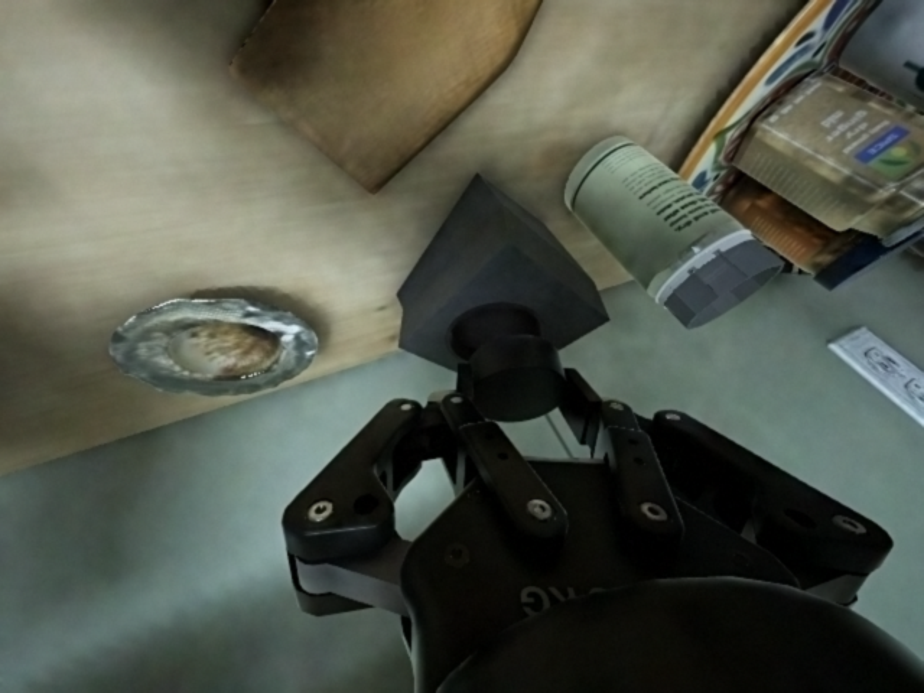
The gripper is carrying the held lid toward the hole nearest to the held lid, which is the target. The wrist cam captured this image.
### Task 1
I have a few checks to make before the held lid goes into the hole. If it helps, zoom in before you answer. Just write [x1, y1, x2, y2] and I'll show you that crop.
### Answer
[370, 260, 600, 490]
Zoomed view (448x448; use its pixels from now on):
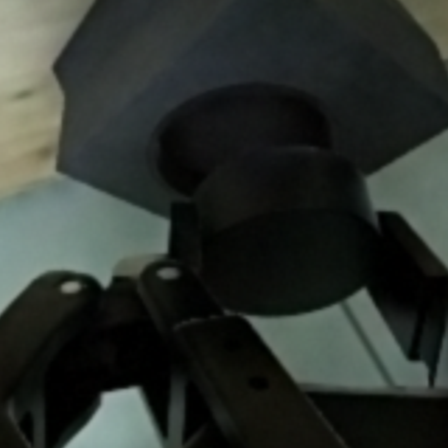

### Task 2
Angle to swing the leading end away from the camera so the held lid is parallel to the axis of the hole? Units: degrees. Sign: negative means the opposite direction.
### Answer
-4.9

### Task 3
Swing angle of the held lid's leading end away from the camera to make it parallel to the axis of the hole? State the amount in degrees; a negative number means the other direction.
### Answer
-4.9

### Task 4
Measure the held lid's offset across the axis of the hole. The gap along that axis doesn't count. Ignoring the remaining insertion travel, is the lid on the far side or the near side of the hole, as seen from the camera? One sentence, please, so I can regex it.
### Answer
It is on the far side.

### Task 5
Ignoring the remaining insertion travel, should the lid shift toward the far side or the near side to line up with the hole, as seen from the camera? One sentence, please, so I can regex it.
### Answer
It should shift toward the near side.
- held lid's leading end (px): (277, 208)
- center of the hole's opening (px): (242, 153)
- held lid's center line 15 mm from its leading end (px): (285, 253)
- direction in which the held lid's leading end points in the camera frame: [-0.03, -0.73, 0.68]
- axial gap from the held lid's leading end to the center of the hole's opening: 18 mm
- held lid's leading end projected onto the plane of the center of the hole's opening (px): (269, 157)
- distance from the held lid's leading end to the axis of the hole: 8 mm
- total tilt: 5.0°
